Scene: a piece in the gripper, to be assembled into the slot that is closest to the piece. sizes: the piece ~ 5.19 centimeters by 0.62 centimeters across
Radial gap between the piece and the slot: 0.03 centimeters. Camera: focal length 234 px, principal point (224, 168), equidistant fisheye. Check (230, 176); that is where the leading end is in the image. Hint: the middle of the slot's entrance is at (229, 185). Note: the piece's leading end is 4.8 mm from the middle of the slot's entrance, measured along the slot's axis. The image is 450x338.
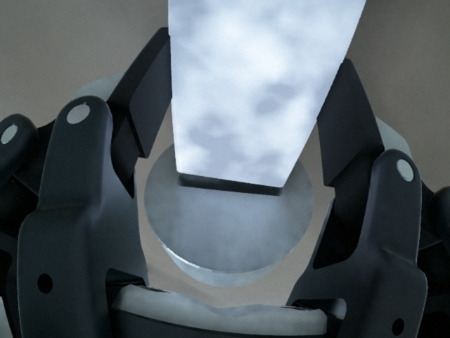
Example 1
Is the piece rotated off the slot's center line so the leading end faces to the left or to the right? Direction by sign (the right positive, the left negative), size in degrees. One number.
-5

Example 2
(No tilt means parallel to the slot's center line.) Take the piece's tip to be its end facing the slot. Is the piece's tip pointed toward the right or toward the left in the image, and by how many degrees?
Toward the left, 5°

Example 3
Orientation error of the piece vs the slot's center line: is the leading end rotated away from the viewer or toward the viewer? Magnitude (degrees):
1° toward

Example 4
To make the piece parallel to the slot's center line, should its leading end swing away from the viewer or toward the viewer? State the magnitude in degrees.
1° away

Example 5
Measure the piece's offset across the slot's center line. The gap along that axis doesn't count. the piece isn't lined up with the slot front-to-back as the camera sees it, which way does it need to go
forward, toward the camera

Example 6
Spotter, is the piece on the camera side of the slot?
No

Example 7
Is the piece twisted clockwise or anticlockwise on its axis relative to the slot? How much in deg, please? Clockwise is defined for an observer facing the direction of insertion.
0°

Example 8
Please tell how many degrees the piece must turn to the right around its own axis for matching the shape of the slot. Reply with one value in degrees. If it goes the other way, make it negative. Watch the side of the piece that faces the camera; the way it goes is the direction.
0

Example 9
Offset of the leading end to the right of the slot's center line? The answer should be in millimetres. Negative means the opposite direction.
0.3
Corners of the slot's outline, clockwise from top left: (179, 174), (282, 184), (282, 196), (176, 185)
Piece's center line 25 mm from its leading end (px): (238, 140)
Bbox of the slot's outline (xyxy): [176, 174, 282, 196]
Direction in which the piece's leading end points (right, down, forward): [-0.10, 0.61, 0.79]
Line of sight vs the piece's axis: 36°
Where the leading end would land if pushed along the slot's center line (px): (230, 182)
